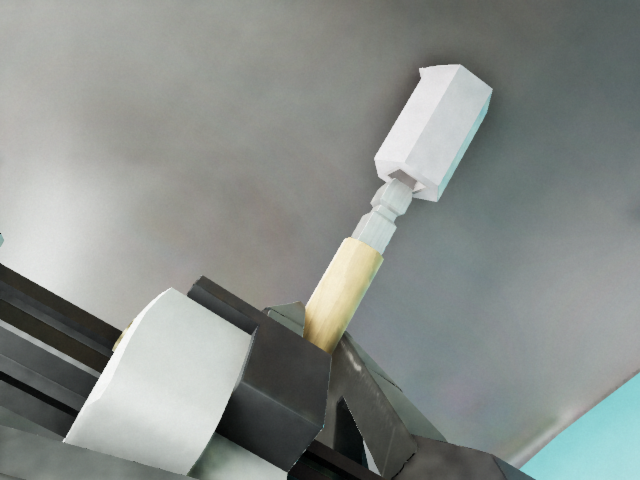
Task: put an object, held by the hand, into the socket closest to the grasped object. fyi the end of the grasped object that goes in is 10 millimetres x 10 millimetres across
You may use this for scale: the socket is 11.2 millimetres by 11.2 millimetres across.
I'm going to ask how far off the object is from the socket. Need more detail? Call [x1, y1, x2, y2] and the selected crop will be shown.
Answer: [320, 130, 460, 270]
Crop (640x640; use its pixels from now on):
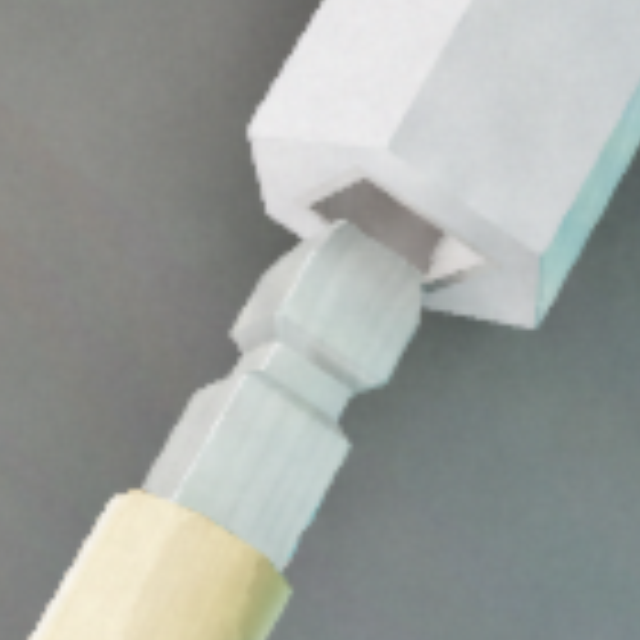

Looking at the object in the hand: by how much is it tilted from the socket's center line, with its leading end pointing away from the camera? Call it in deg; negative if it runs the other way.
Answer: 3

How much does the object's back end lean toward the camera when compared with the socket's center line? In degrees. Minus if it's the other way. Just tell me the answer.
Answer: 3

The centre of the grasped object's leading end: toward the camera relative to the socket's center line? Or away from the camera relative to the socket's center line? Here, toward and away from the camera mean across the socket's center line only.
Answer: away

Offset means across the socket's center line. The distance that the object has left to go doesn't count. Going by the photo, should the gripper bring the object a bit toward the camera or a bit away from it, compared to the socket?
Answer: A bit toward the camera, 3.0 mm.

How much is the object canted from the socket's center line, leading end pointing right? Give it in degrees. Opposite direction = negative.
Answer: 0
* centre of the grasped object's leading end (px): [363, 255]
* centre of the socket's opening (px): [393, 232]
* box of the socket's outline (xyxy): [306, 176, 486, 284]
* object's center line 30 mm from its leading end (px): [177, 586]
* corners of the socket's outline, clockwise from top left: [306, 206], [363, 176], [486, 260], [420, 284]
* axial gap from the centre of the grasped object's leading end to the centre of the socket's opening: 1.6 mm
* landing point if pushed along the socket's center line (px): [373, 238]
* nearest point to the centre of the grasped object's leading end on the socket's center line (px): [383, 250]
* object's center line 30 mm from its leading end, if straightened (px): [172, 588]
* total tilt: 3°
